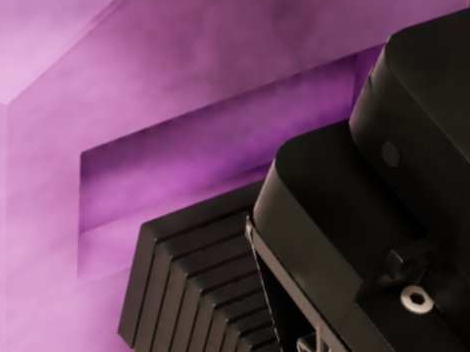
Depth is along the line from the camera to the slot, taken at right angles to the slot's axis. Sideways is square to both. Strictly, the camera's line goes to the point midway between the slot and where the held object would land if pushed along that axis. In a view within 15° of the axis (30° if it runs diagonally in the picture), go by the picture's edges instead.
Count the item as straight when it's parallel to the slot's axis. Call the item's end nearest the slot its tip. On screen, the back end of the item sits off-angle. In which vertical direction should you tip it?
Up

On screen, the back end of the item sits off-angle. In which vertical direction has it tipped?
Down

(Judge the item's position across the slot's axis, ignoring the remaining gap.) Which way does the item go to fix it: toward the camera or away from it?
Away from the camera, 1 mm.

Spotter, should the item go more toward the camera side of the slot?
No

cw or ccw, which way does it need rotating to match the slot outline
ccw

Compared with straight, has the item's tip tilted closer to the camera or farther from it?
Closer to the camera.

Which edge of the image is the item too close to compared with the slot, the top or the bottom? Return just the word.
bottom

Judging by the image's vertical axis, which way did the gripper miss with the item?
Down

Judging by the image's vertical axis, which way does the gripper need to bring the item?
Up
